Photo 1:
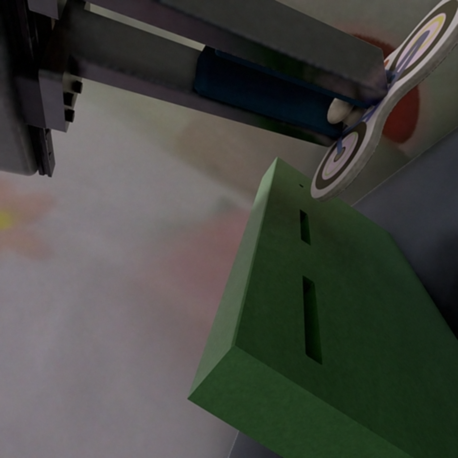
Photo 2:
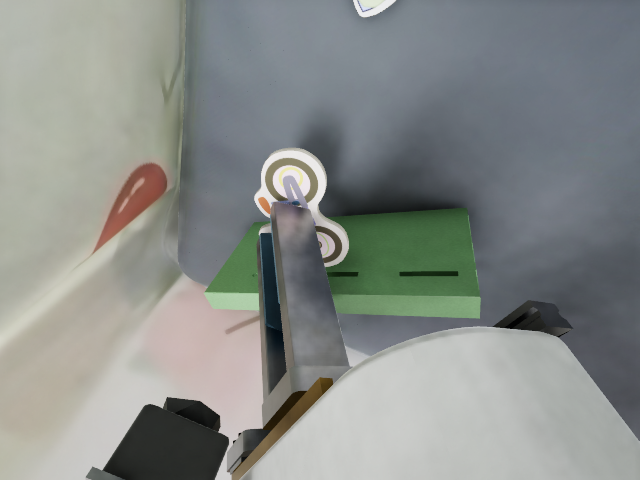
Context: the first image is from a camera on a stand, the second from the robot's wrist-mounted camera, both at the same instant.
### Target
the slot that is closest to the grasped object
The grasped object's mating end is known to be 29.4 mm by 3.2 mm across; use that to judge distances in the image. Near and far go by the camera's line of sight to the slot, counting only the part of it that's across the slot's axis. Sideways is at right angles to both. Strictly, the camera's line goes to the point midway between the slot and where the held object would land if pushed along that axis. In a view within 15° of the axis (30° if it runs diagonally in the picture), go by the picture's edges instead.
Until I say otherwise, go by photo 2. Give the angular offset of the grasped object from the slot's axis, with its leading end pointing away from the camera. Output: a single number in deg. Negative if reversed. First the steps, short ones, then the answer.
If it were straight, the grasped object would be seen about 52° from end-on
It's seen about 51° from end-on
Its tail end leans 52 - 51 = 1° toward the camera, so its leading end points away from the camera
Answer: 1
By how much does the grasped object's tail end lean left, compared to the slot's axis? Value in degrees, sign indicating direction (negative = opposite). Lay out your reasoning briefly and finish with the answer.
Leading end at (327, 265)
50 mm back along its center line: (301, 188)
If it were straight, that would be at (304, 187)
The difference has a component of 2.2 px left
At about 2.07 px/mm, that's 2.2 / 2.07 = 1.1 mm
Its tail end leans asin(1.1 / 50) = 1° that way, so its leading end points right
Answer: 1
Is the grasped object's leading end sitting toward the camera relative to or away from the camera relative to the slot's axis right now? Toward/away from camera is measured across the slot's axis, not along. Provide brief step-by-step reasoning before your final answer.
Photo 2: leading end at (327, 265), slot at (333, 274)
Photo 1: leading end at (314, 197), slot at (304, 225)
Let g be the gap along the axis, d the offset away from photo 2's camera, and s the offset to the right in photo 2
s ≈ -1.6 mm
In photo 2 it looks 5.8 mm out along the axis: 0.77 g + 0.64 d = 5.8
In photo 1 it looks -3.5 mm across the axis (right is positive): 0.78 d + 0.62 s = -3.5
Solving: g = 10.2 mm, d = -3.2 mm
Answer: Toward
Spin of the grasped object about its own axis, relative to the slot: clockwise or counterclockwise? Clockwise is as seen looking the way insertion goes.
Counterclockwise
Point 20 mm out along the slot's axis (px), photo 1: (341, 181)
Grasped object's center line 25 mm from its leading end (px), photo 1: (361, 135)
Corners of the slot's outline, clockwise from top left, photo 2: (310, 272), (358, 271), (357, 276), (308, 276)
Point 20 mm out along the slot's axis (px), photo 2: (325, 247)
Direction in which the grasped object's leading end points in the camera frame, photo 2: [0.26, 0.79, 0.56]
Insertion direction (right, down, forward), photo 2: [0.24, 0.80, 0.56]
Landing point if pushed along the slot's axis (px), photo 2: (331, 278)
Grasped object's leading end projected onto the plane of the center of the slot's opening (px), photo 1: (296, 220)
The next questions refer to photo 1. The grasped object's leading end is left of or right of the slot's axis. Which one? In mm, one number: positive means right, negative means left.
-3.5
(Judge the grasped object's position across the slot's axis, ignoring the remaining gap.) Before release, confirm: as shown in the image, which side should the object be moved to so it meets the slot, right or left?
Right
